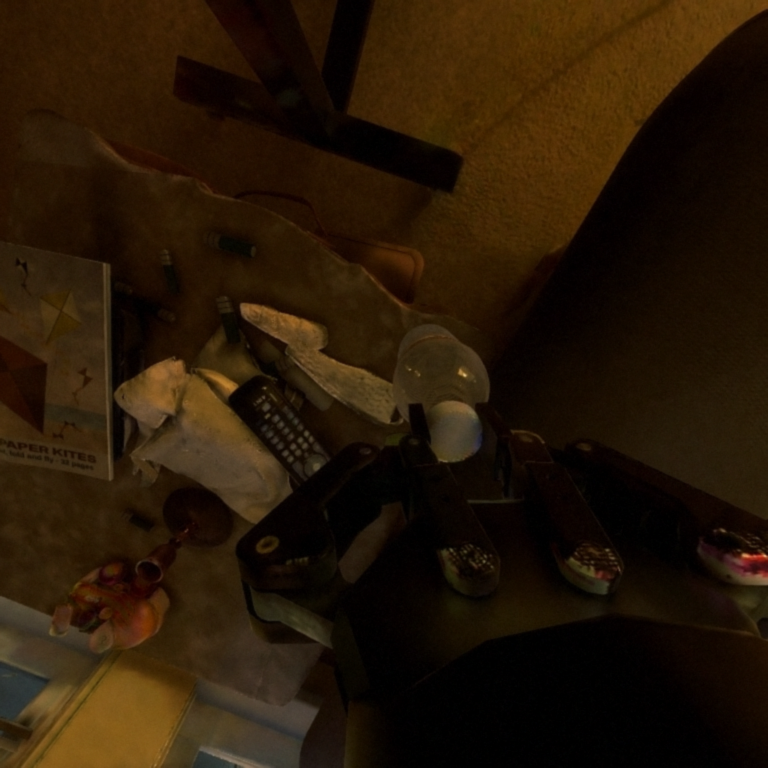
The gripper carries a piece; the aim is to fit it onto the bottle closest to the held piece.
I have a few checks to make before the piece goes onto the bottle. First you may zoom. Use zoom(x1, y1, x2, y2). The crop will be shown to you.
zoom(400, 360, 520, 480)
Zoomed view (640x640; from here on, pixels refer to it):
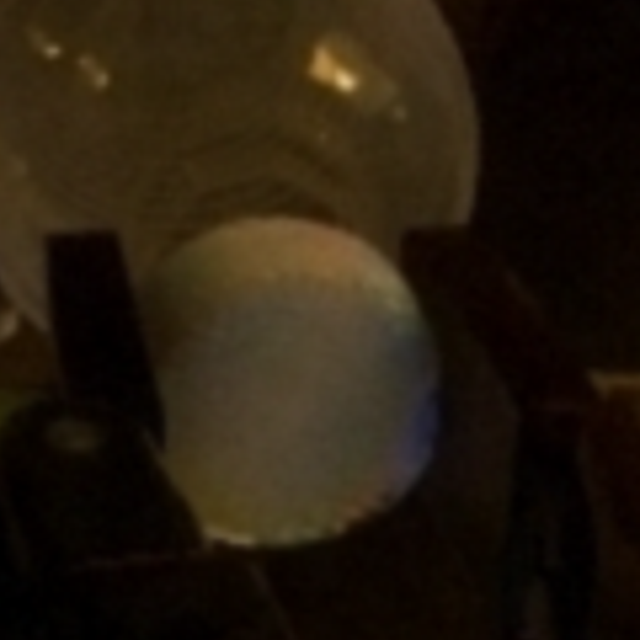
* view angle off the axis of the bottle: 20.8 deg
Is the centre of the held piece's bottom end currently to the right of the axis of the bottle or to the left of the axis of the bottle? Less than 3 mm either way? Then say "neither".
neither
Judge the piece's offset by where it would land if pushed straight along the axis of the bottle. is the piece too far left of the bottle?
yes
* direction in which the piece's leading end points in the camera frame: [0.00, -0.40, 0.92]
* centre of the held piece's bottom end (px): (265, 356)
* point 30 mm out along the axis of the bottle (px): (298, 387)
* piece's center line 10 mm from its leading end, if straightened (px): (279, 400)
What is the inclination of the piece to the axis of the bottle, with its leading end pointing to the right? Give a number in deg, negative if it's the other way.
-0.5
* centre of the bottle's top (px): (257, 271)
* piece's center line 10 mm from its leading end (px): (285, 415)
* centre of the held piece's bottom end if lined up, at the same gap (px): (283, 344)
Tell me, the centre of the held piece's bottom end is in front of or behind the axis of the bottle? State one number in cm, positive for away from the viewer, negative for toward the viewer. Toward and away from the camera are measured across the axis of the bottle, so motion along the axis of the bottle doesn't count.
0.1
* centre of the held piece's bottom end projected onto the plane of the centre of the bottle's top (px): (241, 282)
